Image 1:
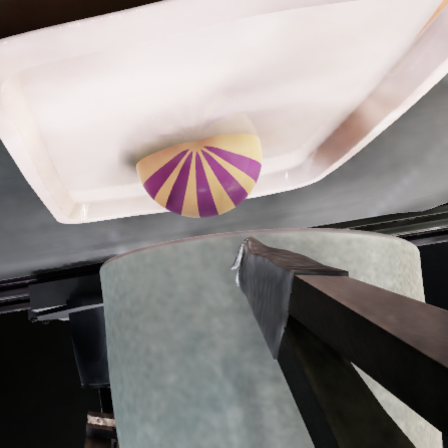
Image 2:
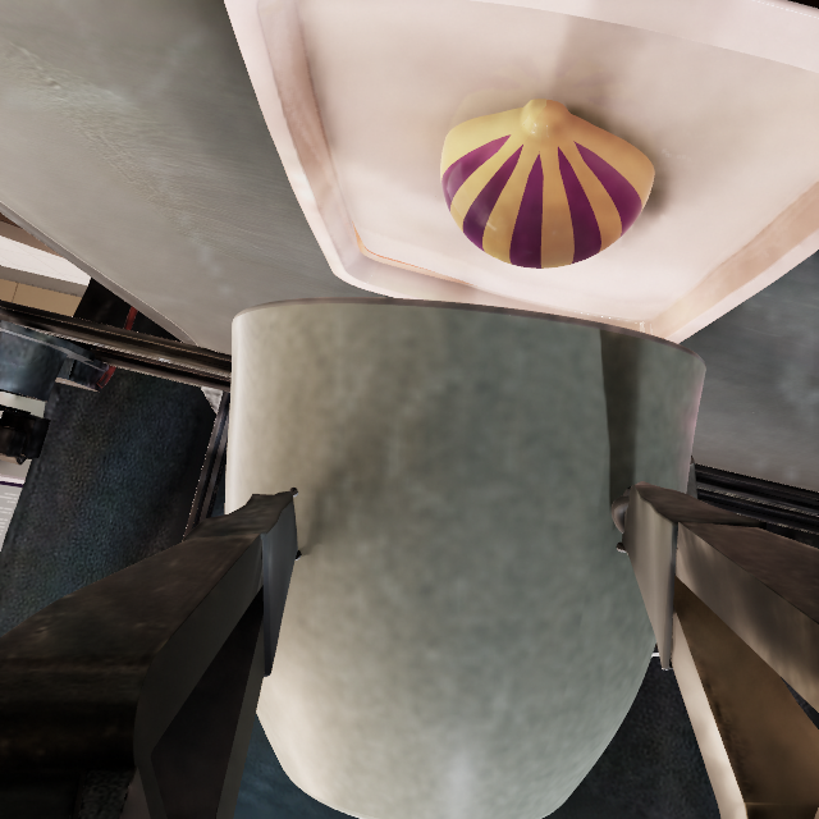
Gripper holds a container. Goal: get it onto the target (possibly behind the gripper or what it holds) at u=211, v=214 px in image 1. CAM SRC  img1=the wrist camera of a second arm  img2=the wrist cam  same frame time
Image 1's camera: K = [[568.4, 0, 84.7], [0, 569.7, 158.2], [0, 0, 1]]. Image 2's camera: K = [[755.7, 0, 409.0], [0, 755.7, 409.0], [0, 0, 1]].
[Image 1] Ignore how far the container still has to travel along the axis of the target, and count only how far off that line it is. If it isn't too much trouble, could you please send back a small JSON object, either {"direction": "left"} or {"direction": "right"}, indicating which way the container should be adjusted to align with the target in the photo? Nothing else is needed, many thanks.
{"direction": "left"}
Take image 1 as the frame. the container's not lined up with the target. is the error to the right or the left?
to the right
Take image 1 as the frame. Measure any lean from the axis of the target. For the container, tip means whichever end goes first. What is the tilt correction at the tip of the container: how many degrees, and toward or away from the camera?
5° toward the camera
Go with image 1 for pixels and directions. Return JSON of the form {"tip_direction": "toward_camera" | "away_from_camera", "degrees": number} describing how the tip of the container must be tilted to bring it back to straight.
{"tip_direction": "toward_camera", "degrees": 5}
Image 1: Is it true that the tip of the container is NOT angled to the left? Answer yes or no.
yes
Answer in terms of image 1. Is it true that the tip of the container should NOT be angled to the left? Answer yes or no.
no
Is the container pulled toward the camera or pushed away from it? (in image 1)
pulled
